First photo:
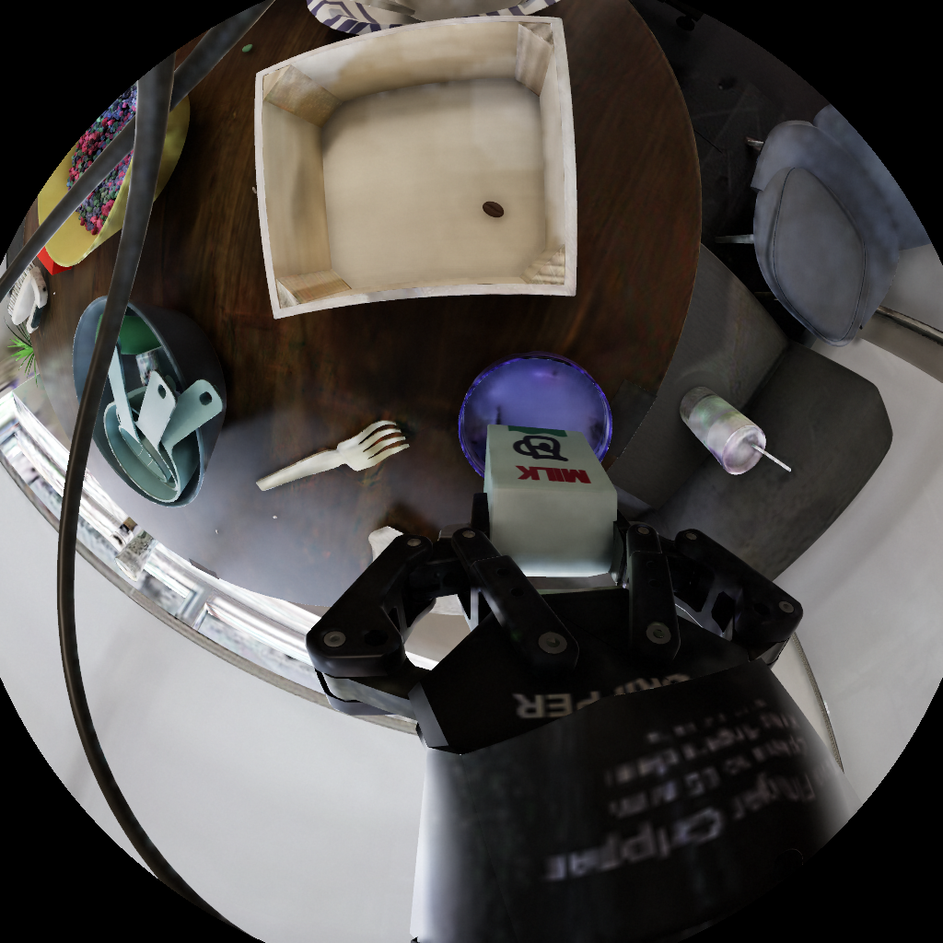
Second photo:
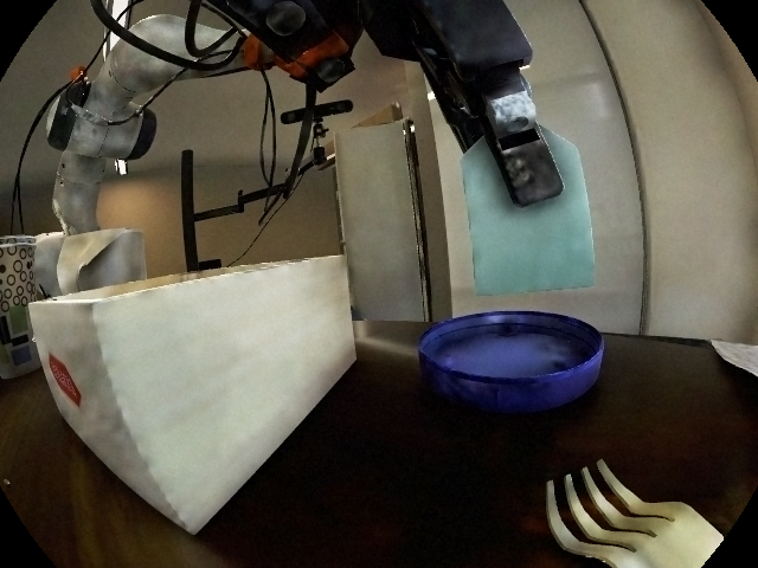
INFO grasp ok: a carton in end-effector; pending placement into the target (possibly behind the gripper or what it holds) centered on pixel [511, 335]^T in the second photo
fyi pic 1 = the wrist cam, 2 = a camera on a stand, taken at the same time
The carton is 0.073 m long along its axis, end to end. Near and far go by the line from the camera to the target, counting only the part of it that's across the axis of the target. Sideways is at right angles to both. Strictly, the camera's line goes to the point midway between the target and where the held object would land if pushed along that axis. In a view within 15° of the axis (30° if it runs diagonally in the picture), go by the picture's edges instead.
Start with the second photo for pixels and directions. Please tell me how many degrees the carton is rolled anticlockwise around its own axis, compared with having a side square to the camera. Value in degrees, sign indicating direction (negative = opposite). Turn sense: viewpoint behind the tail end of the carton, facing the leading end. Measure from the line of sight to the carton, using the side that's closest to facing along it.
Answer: +7
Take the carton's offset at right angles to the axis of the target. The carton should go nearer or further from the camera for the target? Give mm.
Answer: Further, 2.6 mm.
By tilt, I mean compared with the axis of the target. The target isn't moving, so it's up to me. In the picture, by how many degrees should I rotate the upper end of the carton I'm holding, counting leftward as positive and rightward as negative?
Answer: -3°
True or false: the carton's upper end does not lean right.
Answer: true
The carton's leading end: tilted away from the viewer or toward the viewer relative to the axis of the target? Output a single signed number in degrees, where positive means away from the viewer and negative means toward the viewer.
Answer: -3
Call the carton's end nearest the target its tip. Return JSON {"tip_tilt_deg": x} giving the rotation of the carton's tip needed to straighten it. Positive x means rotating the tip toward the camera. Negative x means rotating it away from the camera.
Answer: {"tip_tilt_deg": -3}
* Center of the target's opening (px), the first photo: (536, 433)
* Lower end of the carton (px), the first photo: (530, 467)
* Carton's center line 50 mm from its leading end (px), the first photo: (543, 528)
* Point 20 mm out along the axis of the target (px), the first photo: (538, 450)
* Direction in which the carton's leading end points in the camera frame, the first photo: [0.03, -0.54, 0.84]
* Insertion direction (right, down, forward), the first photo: [0.09, -0.56, 0.82]
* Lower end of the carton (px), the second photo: (529, 285)
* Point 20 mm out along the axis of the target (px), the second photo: (511, 296)
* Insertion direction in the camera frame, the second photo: [0.09, 0.99, 0.14]
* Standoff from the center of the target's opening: 25.7 mm
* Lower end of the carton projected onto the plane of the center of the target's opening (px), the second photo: (528, 337)
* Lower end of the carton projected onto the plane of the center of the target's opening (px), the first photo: (528, 444)
